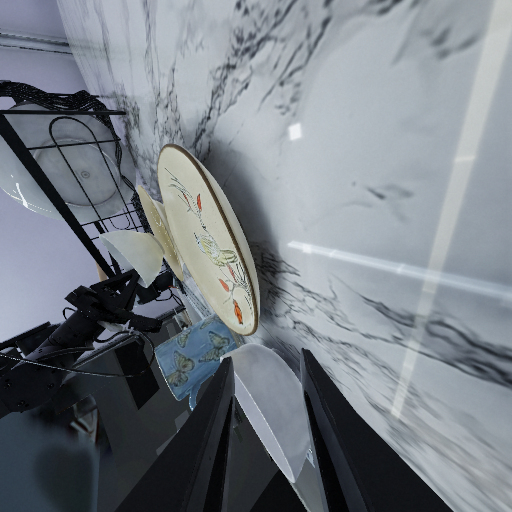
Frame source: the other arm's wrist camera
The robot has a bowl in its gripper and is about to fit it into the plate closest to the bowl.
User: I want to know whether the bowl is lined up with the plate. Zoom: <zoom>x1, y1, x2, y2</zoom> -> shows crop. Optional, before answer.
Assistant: <zoom>60, 140, 260, 340</zoom>
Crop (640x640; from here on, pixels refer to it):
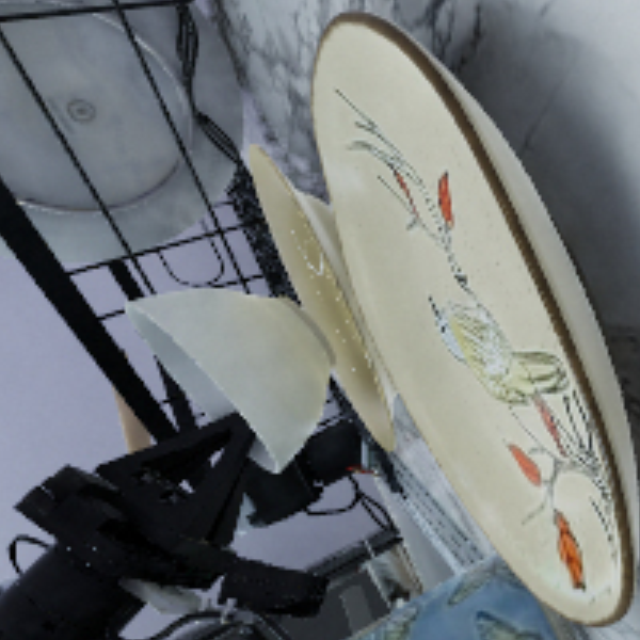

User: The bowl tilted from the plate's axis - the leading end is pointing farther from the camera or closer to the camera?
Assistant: Farther

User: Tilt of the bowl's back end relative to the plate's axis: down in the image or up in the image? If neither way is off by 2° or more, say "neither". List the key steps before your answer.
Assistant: Leading end at (307, 332)
50 mm back along its center line: (229, 379)
If it were straight, that would be at (217, 363)
The difference has a component of 18.8 px down in the image
At about 1.8 px/mm, that's 18.8 / 1.8 = 10.4 mm
Its back end leans asin(10.4 / 50) = 12° that way, so its leading end points up in the image
=> Down
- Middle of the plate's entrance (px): (321, 310)
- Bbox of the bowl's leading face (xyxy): [277, 295, 337, 367]
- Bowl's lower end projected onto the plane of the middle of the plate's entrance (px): (328, 325)
